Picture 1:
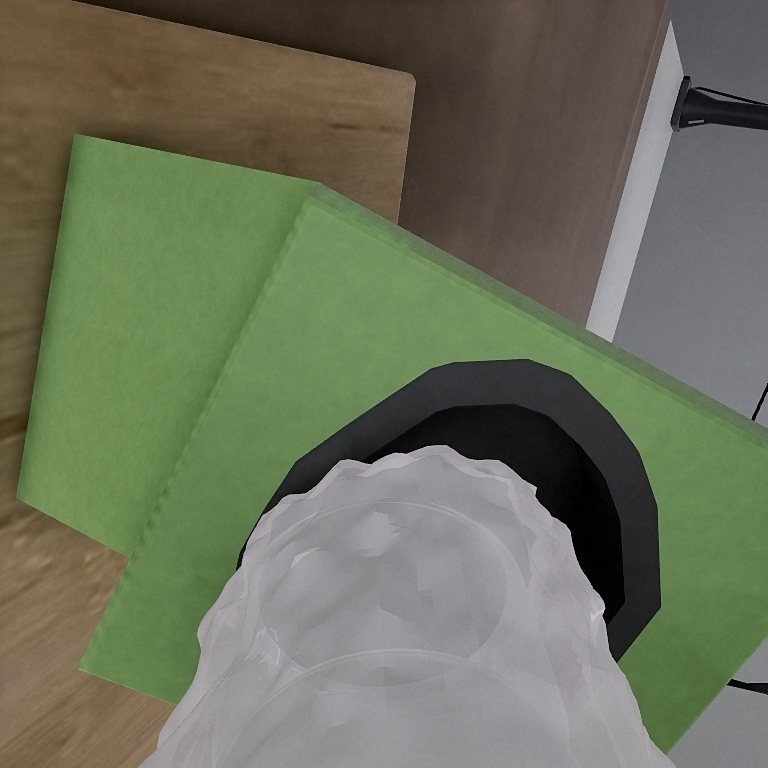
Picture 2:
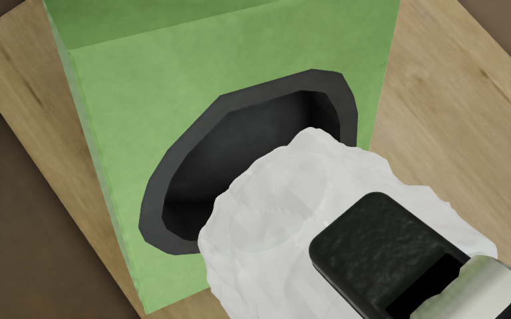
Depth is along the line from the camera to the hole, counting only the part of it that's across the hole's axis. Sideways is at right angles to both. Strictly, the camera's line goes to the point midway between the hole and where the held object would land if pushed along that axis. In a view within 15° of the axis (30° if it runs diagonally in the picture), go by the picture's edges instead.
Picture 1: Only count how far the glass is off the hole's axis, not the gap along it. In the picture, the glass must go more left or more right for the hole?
More right
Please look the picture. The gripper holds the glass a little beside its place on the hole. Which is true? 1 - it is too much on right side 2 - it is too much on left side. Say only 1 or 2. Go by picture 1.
2
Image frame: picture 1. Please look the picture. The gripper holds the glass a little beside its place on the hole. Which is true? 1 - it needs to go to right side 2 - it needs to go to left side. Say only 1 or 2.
1
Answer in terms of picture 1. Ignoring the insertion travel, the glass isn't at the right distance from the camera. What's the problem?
It's too close to the camera.
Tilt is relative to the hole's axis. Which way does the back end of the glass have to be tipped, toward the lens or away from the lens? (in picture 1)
Toward the lens
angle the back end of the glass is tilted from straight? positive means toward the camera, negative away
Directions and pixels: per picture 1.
-7°
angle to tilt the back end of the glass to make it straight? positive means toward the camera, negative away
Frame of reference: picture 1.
+7°
